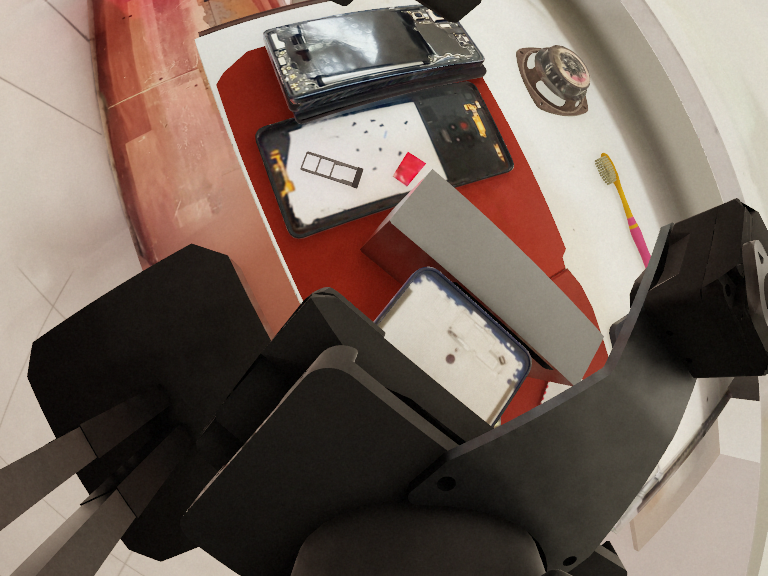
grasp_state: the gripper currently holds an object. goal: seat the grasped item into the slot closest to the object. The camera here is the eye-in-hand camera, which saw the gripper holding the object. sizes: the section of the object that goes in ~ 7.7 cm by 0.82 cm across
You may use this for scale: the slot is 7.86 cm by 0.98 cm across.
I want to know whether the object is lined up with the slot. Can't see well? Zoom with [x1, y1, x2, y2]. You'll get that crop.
[350, 120, 640, 410]
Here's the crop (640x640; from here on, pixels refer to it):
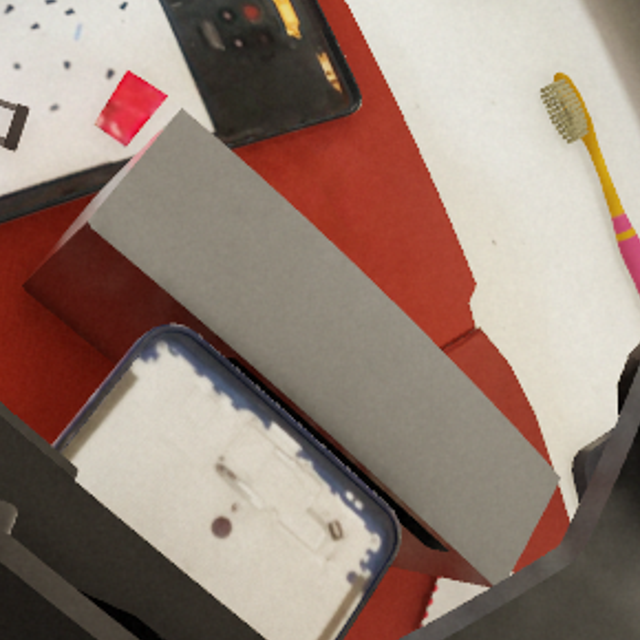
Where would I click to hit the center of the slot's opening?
(341, 461)
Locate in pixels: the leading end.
(291, 424)
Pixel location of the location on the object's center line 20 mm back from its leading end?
(241, 495)
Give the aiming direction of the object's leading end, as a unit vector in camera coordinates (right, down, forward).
[0.61, -0.74, 0.27]
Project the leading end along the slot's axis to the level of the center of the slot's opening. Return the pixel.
(302, 407)
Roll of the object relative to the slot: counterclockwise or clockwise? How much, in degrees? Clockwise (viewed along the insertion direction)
4.4 deg counterclockwise
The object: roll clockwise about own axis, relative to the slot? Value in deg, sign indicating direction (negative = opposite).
-4.4
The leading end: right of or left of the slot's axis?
left
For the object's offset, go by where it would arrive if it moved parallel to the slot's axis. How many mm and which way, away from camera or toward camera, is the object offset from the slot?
18.0 mm toward the camera.
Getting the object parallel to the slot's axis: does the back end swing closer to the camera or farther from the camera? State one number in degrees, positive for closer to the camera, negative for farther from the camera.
-4.3
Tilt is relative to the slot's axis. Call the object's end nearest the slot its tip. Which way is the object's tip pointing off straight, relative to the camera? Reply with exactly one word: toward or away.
away
